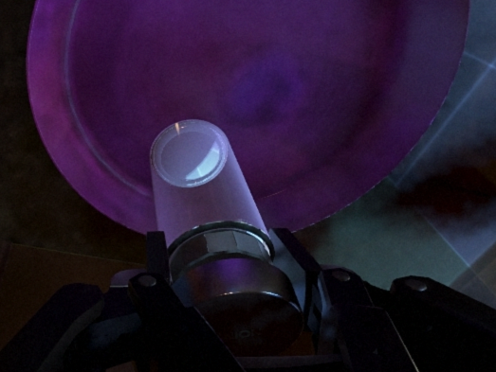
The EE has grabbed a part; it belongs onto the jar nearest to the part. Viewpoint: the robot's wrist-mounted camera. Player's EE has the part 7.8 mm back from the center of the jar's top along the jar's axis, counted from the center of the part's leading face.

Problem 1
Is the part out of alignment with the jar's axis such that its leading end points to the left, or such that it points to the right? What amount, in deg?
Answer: right, 1.8°
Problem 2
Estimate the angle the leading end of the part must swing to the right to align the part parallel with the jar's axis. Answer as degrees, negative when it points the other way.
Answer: -1.8
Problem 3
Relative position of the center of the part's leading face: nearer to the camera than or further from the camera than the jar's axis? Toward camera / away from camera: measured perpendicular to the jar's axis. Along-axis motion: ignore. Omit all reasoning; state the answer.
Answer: nearer
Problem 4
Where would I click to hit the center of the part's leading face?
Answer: [228, 300]
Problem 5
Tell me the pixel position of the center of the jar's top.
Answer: [224, 286]
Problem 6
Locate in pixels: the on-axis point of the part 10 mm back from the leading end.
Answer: [234, 326]
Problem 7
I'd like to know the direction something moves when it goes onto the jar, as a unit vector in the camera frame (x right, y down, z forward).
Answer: [-0.05, -0.58, 0.81]
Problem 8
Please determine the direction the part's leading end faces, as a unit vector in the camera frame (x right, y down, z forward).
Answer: [-0.03, -0.61, 0.79]
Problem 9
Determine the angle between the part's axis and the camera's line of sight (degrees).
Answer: 55.8°
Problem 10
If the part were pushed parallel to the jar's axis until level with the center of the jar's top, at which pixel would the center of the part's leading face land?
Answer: [223, 282]
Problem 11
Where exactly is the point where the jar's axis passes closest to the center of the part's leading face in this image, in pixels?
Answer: [229, 304]
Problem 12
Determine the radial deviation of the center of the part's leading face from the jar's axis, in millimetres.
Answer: 2 mm
